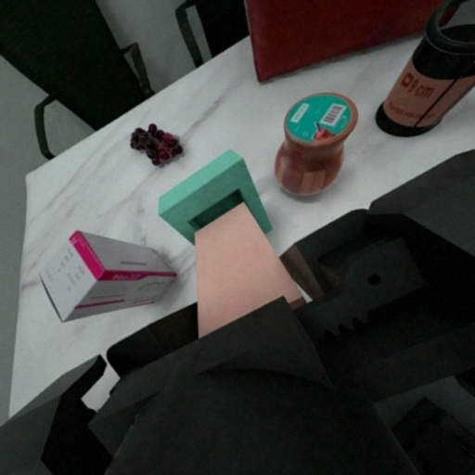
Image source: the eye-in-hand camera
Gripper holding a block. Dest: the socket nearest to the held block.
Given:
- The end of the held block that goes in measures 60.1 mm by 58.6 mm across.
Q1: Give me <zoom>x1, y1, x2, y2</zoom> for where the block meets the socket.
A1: <zoom>140, 140, 340, 340</zoom>
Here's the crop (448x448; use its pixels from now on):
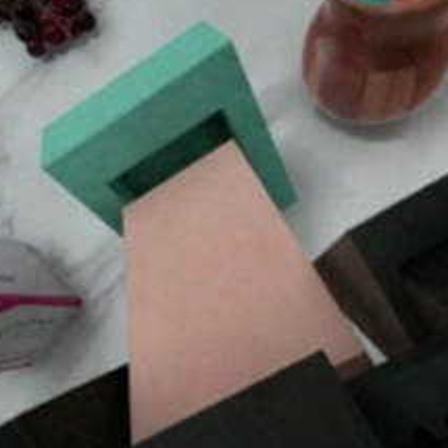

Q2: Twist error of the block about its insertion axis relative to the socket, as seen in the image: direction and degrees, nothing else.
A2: counterclockwise 2.4°

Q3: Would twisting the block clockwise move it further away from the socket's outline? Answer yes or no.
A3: No

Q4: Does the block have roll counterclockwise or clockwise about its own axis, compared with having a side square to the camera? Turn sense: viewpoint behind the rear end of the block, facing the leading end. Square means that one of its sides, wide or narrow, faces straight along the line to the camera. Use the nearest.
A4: Counterclockwise

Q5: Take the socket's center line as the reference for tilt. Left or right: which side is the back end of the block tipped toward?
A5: Left

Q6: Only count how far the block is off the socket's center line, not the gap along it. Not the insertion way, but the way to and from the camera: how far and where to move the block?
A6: 11.7 mm closer to the camera

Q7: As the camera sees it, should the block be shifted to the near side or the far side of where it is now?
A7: the near side

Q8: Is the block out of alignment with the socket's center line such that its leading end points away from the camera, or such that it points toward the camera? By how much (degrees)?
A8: 4.7° away

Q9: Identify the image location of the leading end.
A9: (208, 213)

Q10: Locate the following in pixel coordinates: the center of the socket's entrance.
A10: (195, 188)

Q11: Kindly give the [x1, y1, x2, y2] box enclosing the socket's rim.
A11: [105, 105, 267, 252]

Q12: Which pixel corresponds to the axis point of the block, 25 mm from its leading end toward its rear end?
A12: (220, 247)

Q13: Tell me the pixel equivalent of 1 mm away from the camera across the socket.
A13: 1.6

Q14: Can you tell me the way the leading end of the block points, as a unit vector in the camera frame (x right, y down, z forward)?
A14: [-0.24, -0.61, 0.76]

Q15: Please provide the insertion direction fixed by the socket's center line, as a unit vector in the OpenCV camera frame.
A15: [-0.34, -0.63, 0.70]

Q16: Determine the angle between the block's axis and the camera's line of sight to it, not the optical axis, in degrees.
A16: 39.5

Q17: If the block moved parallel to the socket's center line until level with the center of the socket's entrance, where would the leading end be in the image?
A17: (203, 204)

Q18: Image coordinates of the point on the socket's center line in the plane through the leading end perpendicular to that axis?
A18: (200, 197)
